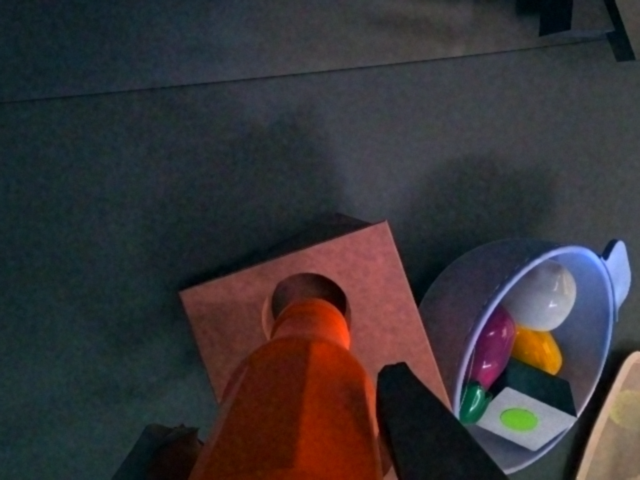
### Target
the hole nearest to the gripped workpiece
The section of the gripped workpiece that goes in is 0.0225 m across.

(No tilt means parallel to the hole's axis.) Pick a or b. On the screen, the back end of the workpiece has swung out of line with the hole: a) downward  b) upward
a
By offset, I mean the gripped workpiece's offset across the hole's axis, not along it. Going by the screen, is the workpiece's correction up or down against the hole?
The correction is up on the screen.
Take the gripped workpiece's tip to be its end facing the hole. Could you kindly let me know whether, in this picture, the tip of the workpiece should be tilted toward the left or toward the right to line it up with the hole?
The tip should be tilted toward the left.
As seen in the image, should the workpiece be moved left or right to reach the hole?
Left
